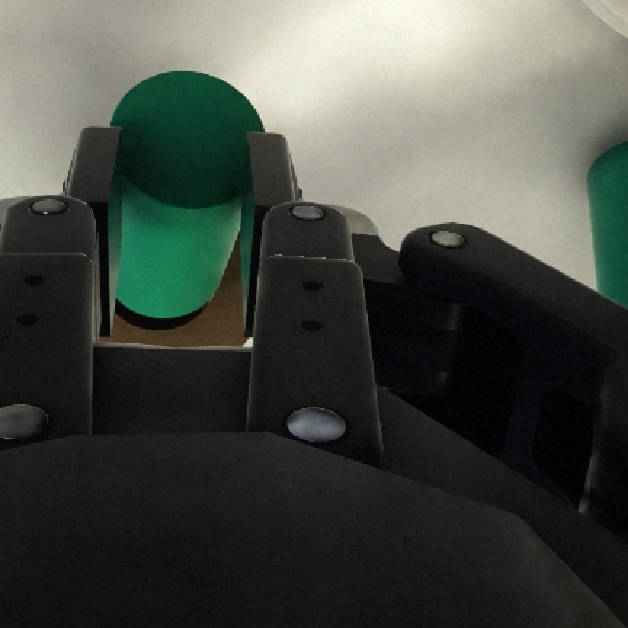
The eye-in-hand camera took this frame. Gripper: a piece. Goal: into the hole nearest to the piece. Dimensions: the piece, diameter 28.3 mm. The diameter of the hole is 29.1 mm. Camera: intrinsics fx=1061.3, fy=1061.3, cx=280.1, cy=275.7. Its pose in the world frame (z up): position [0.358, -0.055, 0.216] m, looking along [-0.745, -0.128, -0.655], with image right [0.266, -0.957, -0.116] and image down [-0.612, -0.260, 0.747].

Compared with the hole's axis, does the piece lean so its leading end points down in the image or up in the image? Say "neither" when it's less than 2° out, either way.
down

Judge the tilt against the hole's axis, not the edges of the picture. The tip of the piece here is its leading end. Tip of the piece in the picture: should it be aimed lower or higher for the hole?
higher

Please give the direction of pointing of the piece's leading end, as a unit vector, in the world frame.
[-0.95, -0.04, -0.30]
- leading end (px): (162, 260)

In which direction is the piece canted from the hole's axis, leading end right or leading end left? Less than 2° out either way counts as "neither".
neither

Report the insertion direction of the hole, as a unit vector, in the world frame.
[-0.87, 0.00, -0.50]
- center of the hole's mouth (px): (158, 269)
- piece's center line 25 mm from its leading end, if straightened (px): (170, 240)
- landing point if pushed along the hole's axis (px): (159, 268)
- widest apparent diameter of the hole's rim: 123 px
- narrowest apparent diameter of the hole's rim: 120 px
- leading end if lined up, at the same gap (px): (160, 262)
